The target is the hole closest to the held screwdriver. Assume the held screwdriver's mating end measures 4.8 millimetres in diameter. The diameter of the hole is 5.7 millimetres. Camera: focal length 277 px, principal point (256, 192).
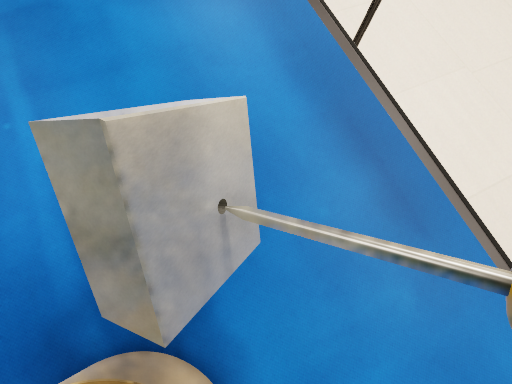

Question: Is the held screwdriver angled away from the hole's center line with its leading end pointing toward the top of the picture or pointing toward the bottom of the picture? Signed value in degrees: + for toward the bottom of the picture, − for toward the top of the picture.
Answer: -5

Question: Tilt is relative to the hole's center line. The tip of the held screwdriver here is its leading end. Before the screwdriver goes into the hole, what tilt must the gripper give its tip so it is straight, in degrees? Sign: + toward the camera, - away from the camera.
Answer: +9°

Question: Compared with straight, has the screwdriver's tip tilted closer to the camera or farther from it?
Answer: Farther from the camera.
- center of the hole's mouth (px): (222, 206)
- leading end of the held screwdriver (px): (226, 207)
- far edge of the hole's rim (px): (226, 207)
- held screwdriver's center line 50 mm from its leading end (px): (371, 247)
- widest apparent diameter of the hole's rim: 16 px
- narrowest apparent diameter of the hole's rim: 9 px
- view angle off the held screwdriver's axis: 47 degrees
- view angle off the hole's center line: 56 degrees
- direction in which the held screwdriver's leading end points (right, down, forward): [-0.78, -0.16, 0.61]
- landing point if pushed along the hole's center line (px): (221, 207)
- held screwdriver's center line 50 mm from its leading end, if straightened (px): (379, 230)
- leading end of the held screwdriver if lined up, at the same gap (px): (226, 207)
